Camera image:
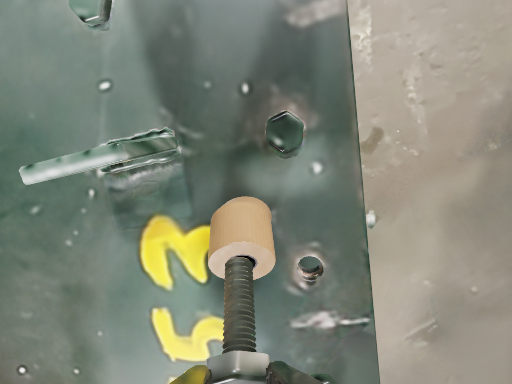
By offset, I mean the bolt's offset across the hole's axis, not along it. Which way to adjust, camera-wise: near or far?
Far.
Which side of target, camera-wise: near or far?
Near.
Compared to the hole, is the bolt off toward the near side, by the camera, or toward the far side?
Toward the near side, 17.4 mm.
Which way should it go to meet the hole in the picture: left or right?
Right
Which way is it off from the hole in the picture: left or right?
Left
